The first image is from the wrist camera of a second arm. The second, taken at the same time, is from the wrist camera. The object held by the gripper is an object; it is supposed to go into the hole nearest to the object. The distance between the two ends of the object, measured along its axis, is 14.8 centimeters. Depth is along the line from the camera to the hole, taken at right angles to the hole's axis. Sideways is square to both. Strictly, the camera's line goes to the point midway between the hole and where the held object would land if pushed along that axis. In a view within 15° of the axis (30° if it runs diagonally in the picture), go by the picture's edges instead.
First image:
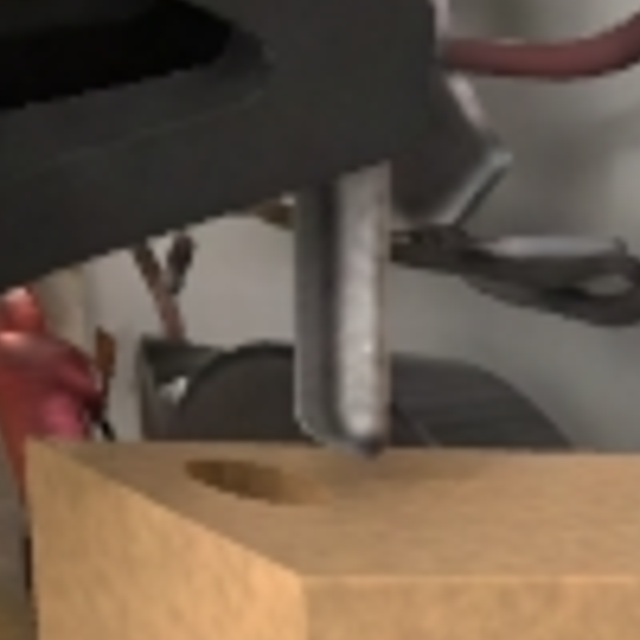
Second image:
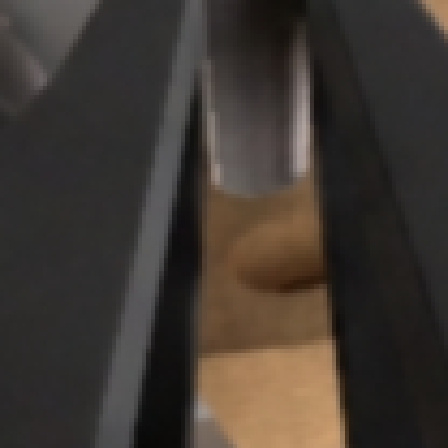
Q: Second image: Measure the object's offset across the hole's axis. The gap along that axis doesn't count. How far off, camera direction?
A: 9 mm too far from the camera.
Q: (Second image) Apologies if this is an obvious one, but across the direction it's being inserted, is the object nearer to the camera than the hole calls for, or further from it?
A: further
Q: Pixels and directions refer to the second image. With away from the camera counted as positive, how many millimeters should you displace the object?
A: -9 mm
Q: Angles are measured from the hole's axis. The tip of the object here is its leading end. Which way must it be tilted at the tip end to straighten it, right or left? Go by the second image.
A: right
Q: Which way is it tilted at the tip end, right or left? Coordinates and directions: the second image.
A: left
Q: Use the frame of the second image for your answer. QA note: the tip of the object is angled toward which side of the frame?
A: Left
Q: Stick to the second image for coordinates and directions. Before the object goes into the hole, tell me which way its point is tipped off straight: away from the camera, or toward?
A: Away
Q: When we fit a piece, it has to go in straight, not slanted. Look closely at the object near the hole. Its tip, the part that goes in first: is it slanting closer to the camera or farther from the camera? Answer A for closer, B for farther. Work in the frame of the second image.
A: B
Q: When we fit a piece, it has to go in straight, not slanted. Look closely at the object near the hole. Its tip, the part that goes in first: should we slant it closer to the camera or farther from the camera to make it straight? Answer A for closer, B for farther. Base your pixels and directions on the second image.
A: A
